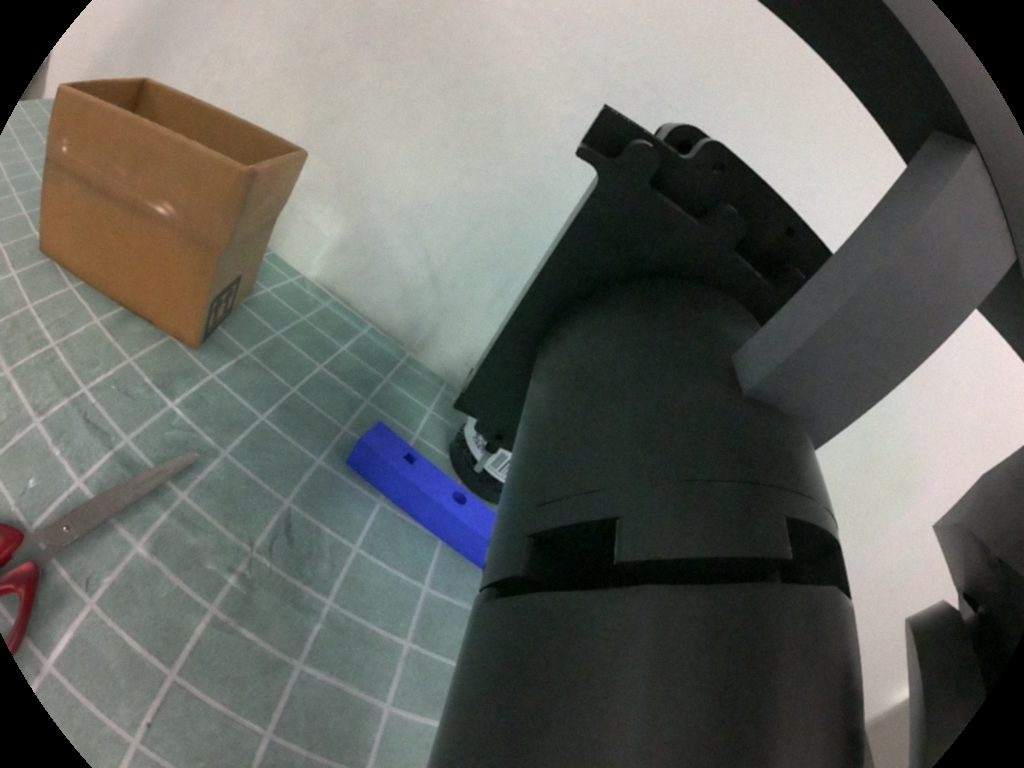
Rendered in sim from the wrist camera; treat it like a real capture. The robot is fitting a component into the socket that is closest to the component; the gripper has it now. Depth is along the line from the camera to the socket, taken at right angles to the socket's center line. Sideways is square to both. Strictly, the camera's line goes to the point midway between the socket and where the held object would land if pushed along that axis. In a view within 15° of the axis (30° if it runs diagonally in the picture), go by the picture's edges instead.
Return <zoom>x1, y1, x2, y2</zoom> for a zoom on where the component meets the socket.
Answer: <zoom>400, 430, 510, 540</zoom>
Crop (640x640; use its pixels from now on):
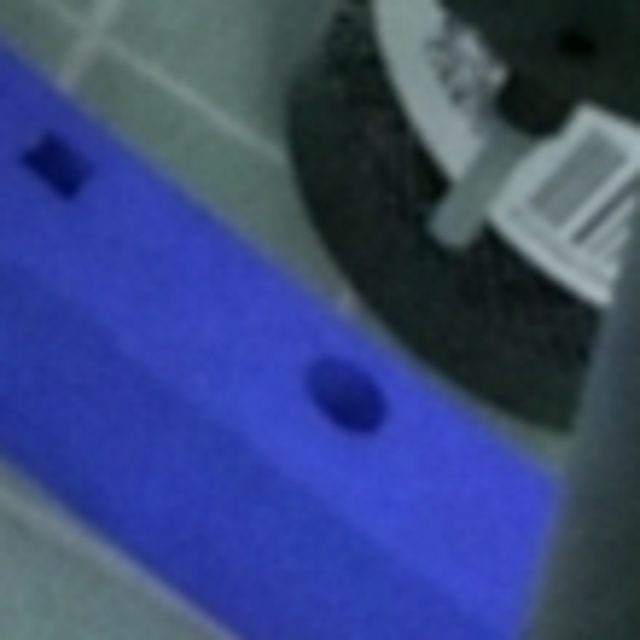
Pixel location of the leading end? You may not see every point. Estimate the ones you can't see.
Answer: (447, 235)
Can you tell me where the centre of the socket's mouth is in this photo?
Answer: (346, 394)
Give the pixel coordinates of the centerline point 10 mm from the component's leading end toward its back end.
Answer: (494, 162)
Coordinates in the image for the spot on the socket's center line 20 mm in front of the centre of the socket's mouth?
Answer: (445, 294)
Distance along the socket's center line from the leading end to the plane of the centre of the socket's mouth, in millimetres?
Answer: 30.1 mm
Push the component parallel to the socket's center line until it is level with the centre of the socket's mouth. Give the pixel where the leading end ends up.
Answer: (294, 393)
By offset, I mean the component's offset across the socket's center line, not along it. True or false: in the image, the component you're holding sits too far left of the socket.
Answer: True
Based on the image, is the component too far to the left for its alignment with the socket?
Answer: Yes
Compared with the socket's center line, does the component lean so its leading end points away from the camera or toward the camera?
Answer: toward
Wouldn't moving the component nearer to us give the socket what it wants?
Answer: No
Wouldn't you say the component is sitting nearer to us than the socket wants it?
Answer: Yes
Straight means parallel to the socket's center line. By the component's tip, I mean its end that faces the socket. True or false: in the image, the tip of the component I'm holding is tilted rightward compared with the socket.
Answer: True
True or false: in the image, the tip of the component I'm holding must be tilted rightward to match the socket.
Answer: False
